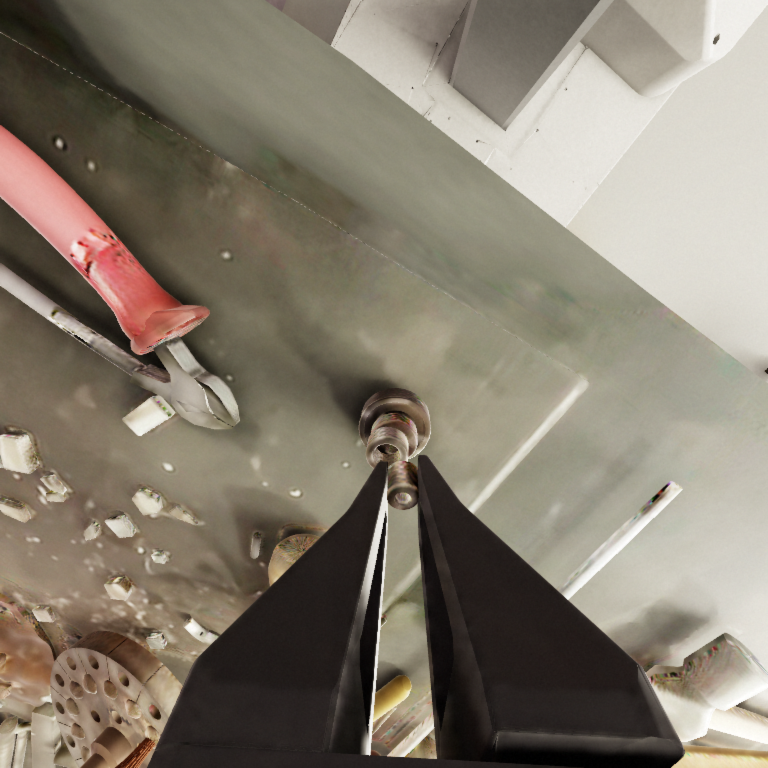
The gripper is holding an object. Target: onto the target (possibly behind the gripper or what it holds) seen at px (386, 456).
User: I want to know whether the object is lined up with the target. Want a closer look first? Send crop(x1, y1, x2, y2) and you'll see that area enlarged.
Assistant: crop(330, 400, 480, 550)
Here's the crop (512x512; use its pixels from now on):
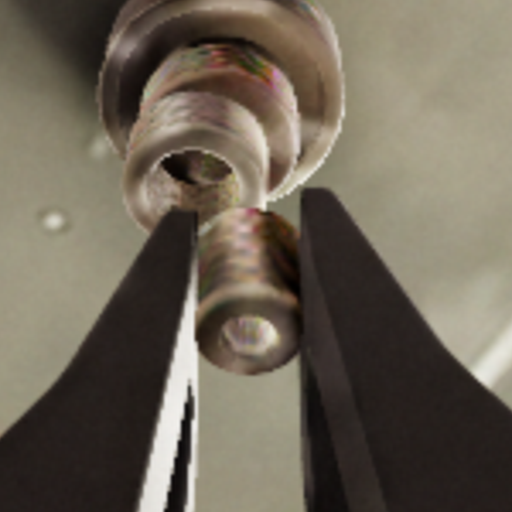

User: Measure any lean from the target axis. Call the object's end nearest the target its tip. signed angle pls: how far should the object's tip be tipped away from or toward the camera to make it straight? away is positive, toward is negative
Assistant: +7°

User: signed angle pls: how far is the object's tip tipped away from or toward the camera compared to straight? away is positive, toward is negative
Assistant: -7°

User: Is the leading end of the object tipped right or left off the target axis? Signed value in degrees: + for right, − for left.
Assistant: -1

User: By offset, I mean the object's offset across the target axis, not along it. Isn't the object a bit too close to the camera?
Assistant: No

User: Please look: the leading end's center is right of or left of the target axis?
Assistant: right

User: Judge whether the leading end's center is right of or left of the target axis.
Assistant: right

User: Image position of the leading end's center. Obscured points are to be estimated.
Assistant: (248, 244)

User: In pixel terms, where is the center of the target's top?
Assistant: (193, 193)

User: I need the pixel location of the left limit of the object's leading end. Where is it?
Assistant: (193, 242)

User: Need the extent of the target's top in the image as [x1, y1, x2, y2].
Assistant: [120, 129, 267, 254]

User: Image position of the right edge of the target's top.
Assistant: (268, 197)

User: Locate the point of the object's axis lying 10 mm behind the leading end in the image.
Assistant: (249, 318)

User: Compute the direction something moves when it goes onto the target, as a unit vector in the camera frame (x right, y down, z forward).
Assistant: [0.06, -0.37, 0.93]

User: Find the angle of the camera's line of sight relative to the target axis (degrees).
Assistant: 34°

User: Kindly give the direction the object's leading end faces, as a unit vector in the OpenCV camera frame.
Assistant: [0.04, -0.48, 0.88]

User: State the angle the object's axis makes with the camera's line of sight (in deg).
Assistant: 43°

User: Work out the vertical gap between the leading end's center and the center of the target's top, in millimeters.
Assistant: 6.2 mm

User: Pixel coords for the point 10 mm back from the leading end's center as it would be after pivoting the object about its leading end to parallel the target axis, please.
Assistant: (247, 309)

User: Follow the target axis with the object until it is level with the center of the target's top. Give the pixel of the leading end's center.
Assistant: (248, 209)
